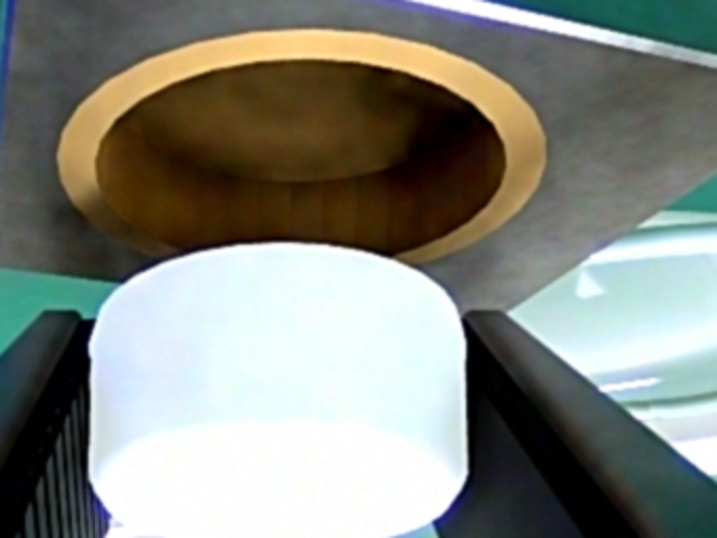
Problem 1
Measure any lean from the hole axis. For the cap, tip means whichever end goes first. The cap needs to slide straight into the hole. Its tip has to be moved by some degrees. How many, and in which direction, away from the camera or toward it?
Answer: 6 degrees, toward the camera.
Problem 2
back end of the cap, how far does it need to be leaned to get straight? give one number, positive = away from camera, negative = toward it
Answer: +6°
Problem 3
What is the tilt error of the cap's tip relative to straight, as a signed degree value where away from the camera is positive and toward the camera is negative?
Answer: +6°
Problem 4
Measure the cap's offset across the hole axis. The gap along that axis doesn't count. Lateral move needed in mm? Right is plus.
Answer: 2 mm
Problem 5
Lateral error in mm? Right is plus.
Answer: -2 mm
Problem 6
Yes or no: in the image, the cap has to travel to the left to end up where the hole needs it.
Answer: No
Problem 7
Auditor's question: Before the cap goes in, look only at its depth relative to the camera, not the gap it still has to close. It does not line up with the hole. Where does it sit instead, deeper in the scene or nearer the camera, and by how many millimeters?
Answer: Deeper in the scene, 8 mm
